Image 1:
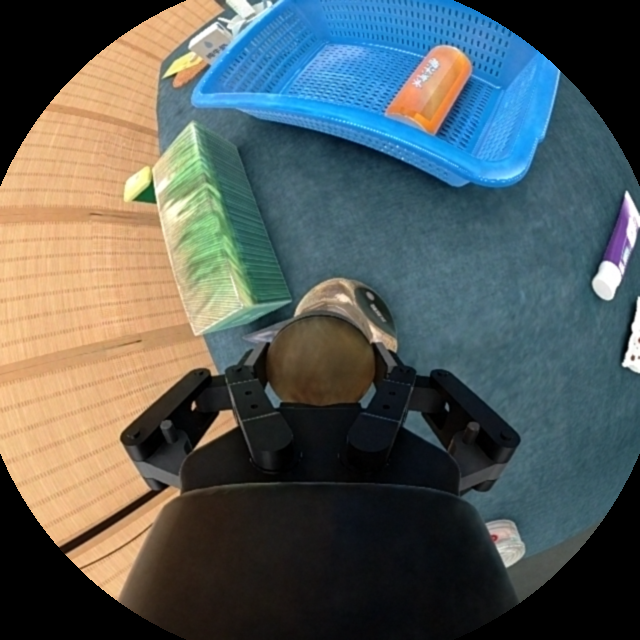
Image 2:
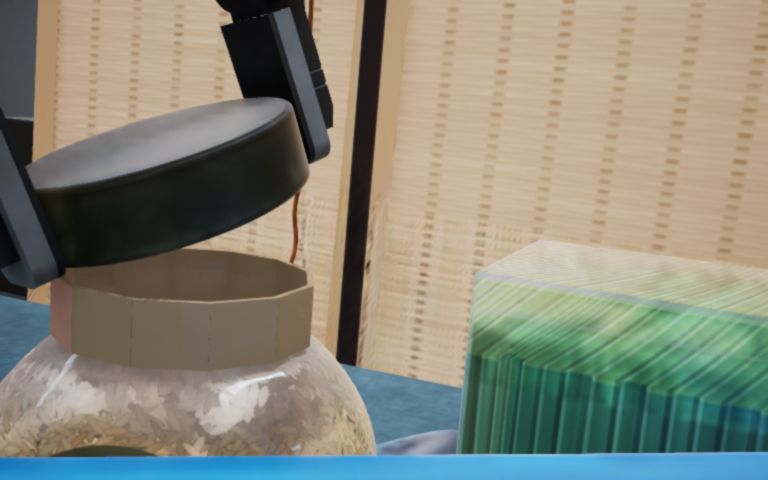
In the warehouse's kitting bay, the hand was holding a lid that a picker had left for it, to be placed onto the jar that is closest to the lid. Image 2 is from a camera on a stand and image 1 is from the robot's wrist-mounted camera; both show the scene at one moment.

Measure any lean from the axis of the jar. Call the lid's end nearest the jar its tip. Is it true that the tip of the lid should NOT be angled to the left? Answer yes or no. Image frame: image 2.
no
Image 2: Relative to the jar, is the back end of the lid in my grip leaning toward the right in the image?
No
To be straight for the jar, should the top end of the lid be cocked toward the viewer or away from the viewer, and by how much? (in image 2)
Away from the viewer, 7°
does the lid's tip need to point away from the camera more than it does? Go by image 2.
no
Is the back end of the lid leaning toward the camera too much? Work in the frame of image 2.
Yes
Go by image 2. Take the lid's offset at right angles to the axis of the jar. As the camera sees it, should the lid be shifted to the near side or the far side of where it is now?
the near side
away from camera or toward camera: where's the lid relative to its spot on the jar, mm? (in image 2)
away from camera, 7.0 mm
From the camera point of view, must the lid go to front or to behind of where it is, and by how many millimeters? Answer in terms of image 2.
To front, 7.0 mm
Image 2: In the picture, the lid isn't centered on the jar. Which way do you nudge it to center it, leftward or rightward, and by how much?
Rightward, 3.5 mm
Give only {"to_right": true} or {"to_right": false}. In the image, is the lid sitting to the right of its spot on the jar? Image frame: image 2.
{"to_right": false}
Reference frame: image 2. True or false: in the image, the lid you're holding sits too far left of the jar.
True
